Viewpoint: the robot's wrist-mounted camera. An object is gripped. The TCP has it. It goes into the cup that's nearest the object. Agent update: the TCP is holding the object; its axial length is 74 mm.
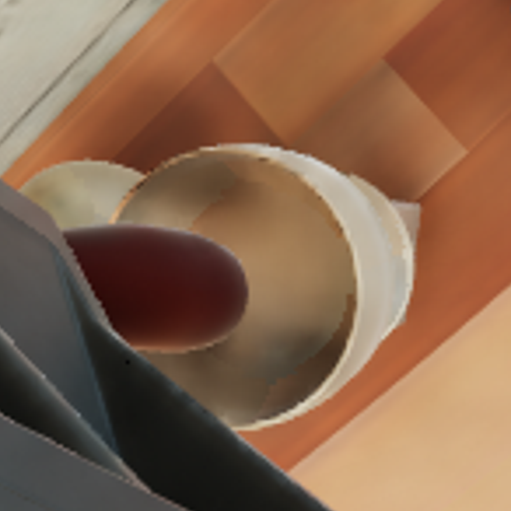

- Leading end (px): (203, 293)
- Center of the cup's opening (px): (221, 290)
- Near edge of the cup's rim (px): (351, 258)
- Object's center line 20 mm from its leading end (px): (136, 286)
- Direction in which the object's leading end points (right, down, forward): [0.49, 0.20, 0.85]
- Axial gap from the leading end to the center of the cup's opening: 2.5 mm
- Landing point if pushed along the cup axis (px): (209, 292)
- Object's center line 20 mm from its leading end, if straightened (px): (151, 306)
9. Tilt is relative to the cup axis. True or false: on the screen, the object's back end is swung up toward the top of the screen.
True
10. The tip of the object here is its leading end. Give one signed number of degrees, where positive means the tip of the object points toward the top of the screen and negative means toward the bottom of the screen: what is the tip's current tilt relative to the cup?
-9
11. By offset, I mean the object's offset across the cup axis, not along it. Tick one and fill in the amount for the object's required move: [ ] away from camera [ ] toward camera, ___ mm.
Toward camera, 2.2 mm
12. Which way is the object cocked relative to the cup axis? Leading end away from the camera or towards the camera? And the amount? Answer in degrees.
5° towards
